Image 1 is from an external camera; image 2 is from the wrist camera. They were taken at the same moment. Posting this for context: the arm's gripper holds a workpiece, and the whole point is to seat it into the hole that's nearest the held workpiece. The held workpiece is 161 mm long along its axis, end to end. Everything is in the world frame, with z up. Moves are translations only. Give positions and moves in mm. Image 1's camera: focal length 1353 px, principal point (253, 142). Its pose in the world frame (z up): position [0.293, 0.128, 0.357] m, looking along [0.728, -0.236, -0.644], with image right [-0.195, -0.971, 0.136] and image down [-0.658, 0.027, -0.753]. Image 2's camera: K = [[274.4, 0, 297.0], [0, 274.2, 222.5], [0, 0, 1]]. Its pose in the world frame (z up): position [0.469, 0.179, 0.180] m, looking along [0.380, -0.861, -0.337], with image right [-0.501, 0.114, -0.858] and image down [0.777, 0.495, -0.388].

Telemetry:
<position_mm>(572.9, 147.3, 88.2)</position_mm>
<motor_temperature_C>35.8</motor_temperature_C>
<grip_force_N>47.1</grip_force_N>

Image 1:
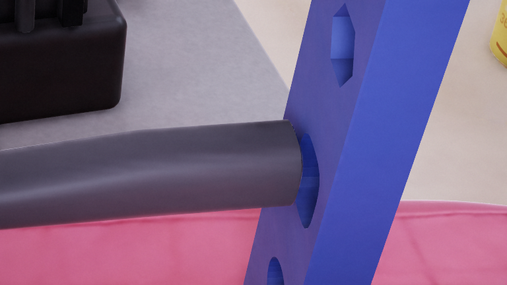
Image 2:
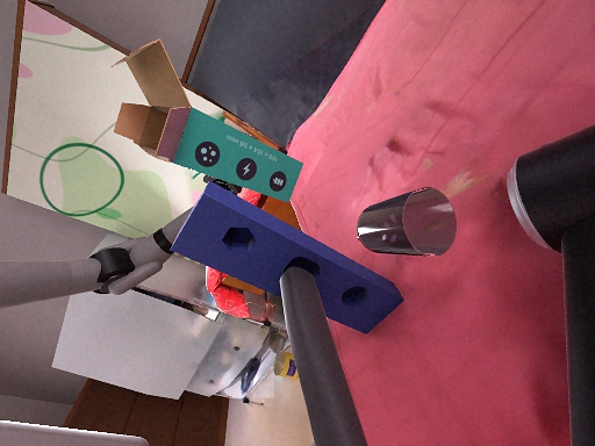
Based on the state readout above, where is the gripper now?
(572.9, 147.3, 88.2)
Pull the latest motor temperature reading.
35.8 C
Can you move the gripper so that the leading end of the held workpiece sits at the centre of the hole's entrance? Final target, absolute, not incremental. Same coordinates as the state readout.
(566.8, 143.7, 86.2)
